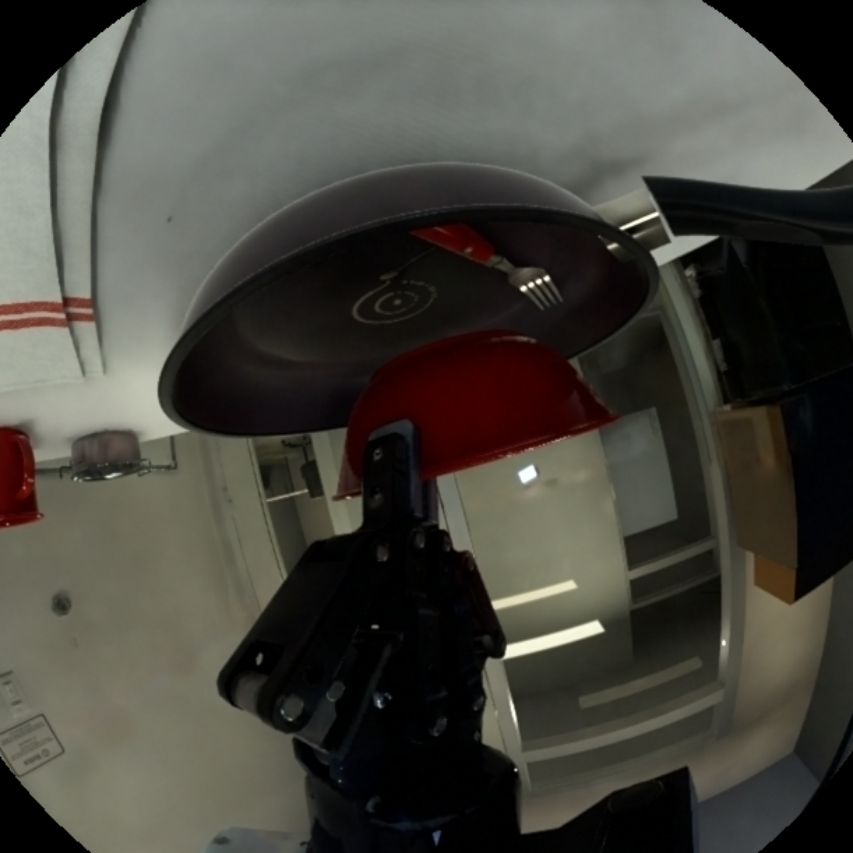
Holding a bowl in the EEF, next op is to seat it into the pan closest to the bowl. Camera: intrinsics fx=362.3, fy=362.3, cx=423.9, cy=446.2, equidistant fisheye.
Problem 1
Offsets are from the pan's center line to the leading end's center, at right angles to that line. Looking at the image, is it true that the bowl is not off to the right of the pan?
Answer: No

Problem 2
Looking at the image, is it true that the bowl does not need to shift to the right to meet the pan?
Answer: Yes

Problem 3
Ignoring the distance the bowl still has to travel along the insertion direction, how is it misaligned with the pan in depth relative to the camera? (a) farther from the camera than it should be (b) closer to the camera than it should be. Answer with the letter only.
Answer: b
